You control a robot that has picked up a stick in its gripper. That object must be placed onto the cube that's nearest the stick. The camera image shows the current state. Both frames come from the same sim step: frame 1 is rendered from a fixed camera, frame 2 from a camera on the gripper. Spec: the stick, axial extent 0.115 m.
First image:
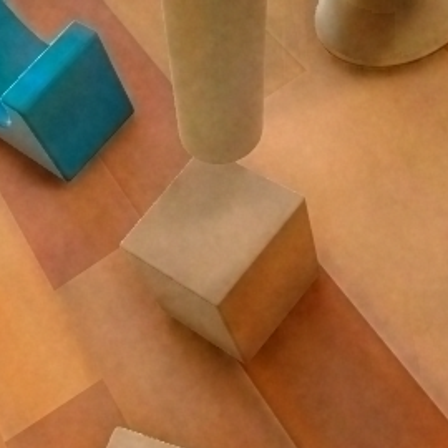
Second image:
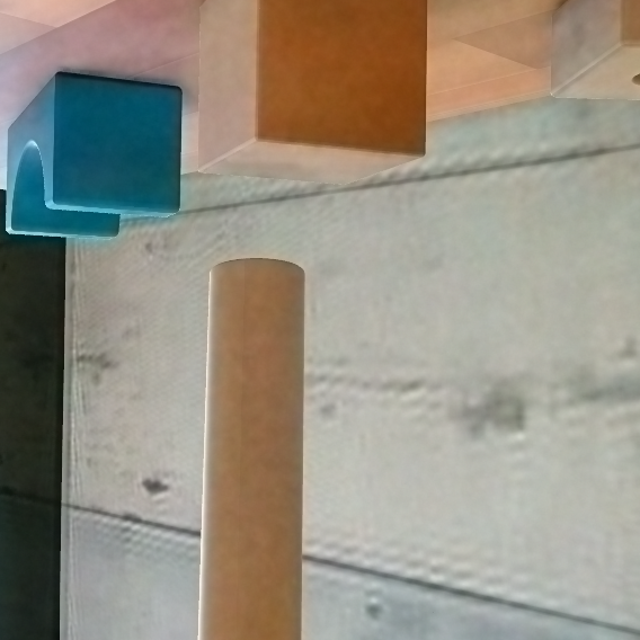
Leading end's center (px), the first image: [221, 130]
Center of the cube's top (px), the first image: [208, 221]
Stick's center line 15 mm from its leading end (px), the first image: [216, 68]
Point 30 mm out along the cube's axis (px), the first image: [164, 117]
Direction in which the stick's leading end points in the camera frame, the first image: [0.11, 0.30, 0.95]
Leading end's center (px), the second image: [257, 271]
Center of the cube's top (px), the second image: [306, 165]
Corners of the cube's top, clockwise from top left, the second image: [195, 173], [256, 140], [428, 156], [346, 185]
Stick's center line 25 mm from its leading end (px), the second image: [255, 424]
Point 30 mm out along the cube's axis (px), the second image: [303, 345]
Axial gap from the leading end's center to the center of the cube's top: 18.2 mm
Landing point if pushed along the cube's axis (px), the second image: [258, 159]
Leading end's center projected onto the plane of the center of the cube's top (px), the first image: [241, 191]
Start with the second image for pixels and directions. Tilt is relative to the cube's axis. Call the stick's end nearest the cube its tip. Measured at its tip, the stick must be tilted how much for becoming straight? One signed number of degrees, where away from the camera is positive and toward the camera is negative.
-11°
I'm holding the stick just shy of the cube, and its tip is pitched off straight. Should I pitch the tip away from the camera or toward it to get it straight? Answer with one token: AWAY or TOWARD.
TOWARD
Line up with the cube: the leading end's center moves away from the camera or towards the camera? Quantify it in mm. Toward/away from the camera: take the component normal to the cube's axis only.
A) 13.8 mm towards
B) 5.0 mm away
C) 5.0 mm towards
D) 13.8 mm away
B
